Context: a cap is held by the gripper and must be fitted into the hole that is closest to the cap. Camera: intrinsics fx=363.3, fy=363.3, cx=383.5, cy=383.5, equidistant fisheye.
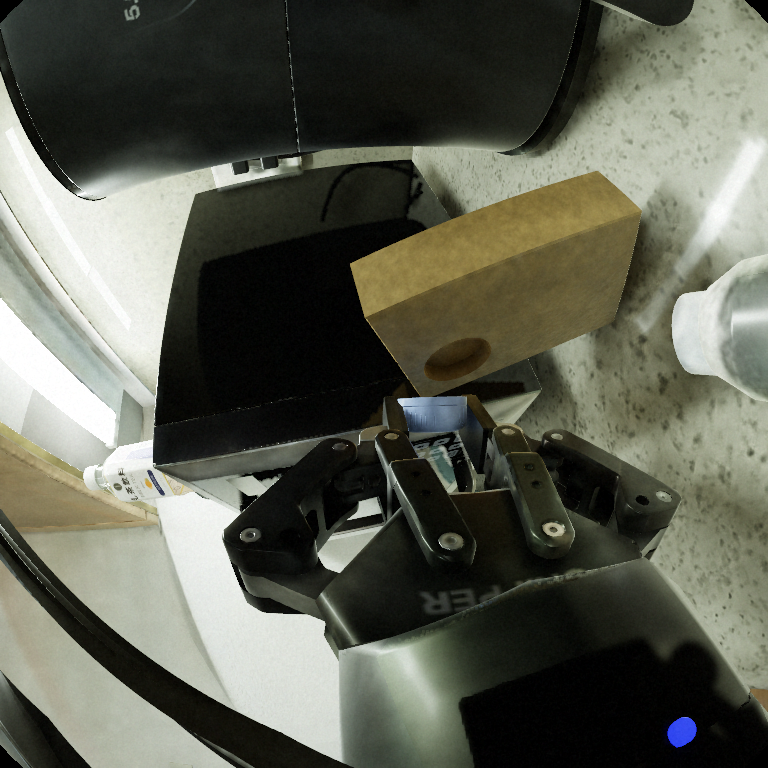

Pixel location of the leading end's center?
[431, 397]
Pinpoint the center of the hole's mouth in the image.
[457, 360]
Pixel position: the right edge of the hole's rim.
[491, 347]
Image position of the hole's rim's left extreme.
[424, 373]
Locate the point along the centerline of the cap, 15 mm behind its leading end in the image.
[432, 430]
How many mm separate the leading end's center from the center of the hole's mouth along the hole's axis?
15 mm
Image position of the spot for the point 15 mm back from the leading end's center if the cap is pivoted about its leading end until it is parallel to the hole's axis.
[441, 426]
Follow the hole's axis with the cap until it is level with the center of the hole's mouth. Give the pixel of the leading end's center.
[422, 371]
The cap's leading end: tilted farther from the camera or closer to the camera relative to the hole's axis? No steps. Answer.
closer
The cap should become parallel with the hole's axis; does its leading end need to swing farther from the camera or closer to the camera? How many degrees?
farther, 22 degrees
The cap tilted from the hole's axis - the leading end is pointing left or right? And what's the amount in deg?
right, 19 degrees
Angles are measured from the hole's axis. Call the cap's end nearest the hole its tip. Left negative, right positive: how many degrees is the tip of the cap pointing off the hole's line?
19°
